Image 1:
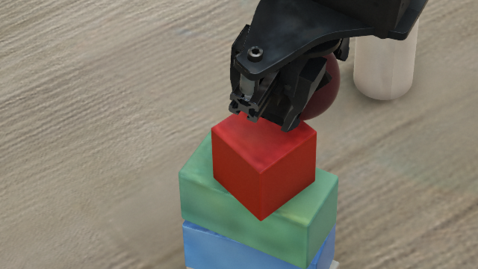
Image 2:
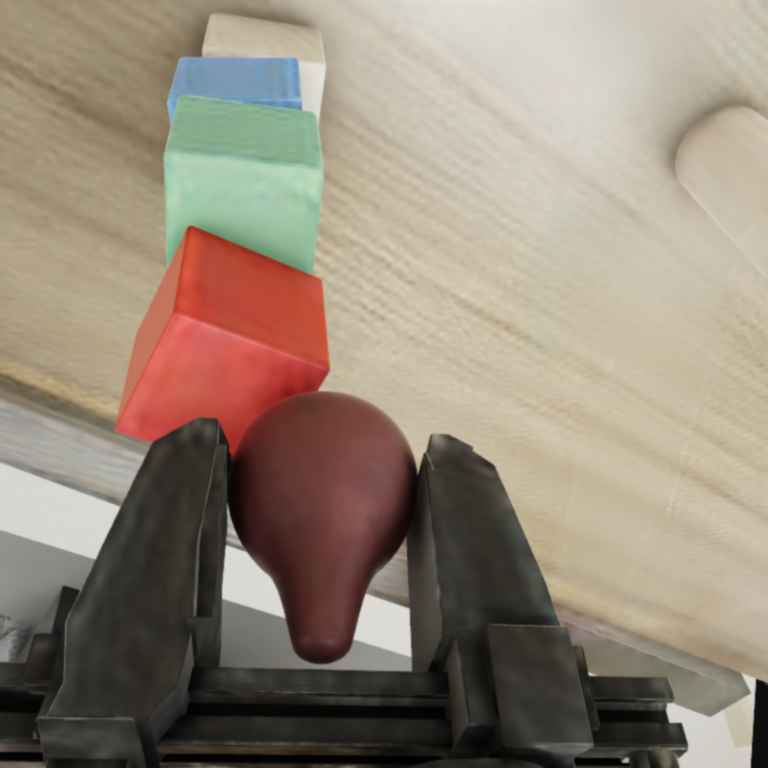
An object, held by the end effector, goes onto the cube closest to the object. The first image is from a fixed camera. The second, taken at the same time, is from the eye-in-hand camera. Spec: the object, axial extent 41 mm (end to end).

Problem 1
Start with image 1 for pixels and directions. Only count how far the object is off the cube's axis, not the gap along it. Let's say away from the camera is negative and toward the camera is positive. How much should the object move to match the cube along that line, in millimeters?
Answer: +14 mm
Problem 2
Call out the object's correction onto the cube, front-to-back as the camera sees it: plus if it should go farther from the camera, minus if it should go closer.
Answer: -14 mm
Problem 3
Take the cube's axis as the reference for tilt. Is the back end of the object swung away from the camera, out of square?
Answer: No
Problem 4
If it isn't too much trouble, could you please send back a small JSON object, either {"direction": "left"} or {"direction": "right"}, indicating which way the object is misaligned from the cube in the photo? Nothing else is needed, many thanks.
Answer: {"direction": "right"}
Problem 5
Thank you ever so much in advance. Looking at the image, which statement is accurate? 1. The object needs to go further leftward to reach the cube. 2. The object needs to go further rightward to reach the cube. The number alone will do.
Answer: 1
